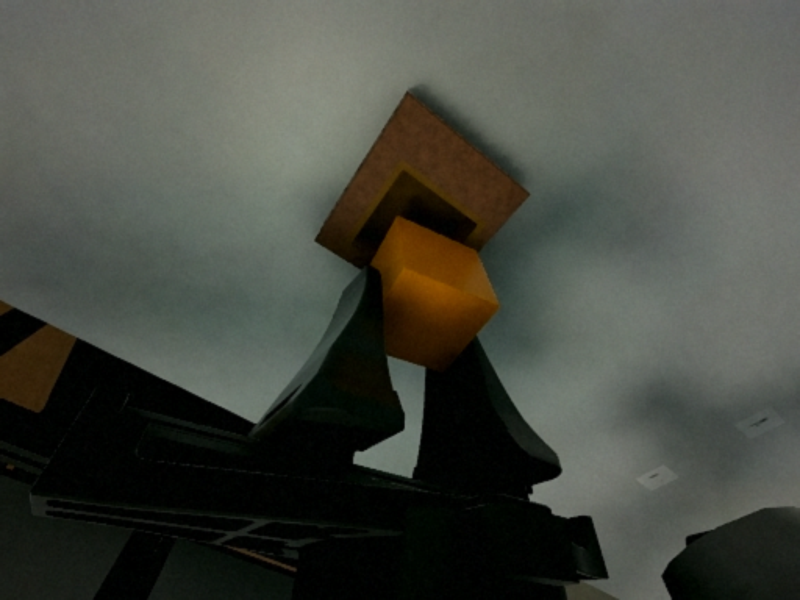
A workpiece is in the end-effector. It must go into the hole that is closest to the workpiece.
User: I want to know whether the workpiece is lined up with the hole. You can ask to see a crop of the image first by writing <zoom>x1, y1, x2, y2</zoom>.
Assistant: <zoom>270, 100, 560, 390</zoom>
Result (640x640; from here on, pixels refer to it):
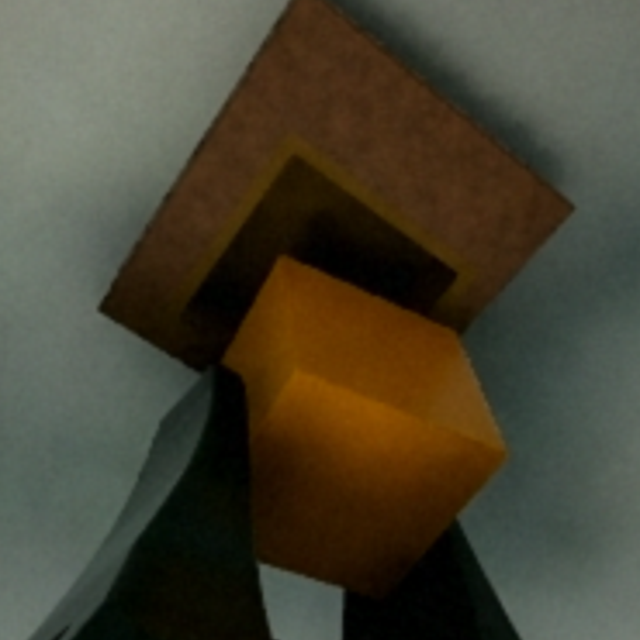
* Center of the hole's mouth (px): x=316, y=297
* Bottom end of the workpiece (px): x=322, y=370
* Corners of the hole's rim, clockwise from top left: x=293, y=150, x=460, y=275, x=335, y=419, x=176, y=318
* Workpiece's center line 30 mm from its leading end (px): x=338, y=463
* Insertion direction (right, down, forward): [0.00, -0.52, 0.86]
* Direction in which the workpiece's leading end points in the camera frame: [-0.06, -0.62, 0.78]
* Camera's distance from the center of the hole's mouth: 16.6 cm
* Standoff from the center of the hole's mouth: 4.2 mm
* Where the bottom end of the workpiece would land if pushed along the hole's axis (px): x=321, y=361
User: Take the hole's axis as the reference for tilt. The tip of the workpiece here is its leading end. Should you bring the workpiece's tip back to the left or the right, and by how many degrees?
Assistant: The right, 3°
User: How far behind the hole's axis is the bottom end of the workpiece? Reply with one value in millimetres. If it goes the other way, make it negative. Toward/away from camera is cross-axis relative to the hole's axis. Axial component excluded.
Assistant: 14.6
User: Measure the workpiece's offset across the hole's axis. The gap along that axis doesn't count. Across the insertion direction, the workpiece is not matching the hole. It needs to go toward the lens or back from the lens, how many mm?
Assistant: Toward the lens, 14.6 mm.
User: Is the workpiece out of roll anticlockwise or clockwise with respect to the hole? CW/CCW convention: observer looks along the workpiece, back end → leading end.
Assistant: Anticlockwise
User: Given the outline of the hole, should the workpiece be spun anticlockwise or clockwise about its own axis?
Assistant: Clockwise
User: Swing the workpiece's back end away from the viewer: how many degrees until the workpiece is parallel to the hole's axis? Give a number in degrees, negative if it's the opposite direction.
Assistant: -8
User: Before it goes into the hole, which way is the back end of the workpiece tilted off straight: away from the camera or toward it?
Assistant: The back end is tilted 8° away from the camera.
